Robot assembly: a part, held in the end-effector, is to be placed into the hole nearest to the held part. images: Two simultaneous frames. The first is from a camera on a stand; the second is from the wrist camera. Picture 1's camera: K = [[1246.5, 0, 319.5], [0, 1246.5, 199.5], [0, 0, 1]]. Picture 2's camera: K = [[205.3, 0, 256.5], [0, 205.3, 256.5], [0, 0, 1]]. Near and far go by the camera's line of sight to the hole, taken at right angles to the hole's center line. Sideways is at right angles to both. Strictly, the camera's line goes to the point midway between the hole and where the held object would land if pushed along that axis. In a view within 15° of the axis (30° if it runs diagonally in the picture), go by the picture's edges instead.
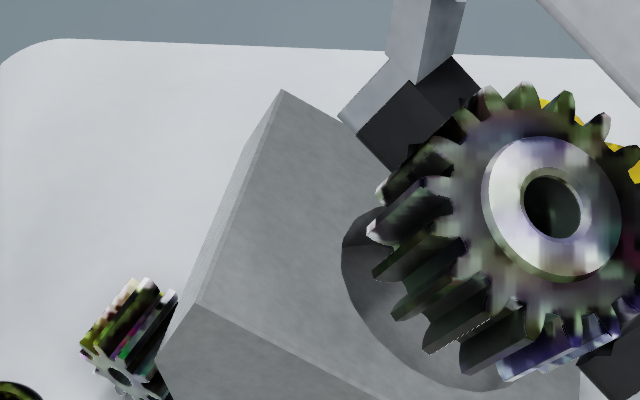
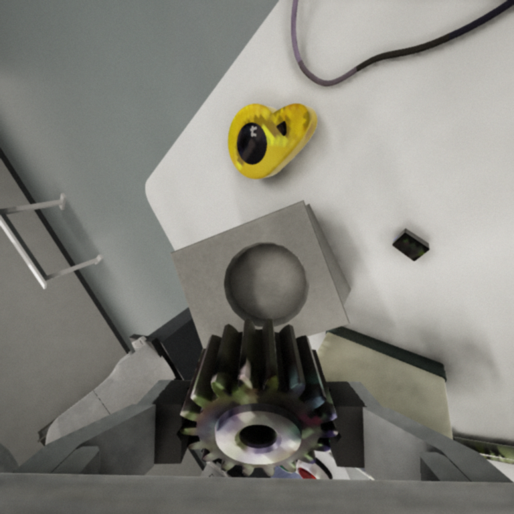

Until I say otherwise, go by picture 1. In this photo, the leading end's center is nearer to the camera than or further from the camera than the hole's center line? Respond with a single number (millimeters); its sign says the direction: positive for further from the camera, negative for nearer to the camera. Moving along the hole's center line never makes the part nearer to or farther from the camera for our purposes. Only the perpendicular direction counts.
-29.3
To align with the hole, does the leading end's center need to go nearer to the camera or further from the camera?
Further
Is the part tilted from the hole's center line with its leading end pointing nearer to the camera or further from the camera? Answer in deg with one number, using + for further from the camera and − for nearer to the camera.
20
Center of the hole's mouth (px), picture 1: (440, 294)
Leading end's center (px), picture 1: (486, 254)
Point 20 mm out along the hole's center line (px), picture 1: (487, 242)
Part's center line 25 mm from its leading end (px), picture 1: (551, 208)
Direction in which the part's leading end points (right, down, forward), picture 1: [-0.34, 0.36, 0.87]
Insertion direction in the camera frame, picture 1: [-0.46, 0.62, 0.63]
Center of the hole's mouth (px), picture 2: (265, 284)
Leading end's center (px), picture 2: (258, 365)
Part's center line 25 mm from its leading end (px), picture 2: (258, 433)
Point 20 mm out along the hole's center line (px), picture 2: (261, 290)
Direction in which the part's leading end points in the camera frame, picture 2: [0.02, -0.35, 0.94]
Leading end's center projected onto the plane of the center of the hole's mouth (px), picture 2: (266, 332)
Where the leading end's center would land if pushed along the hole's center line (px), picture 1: (387, 362)
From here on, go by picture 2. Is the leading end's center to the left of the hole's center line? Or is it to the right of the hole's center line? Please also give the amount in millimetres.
Right, 10.6 mm
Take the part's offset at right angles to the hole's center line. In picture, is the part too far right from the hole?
Yes
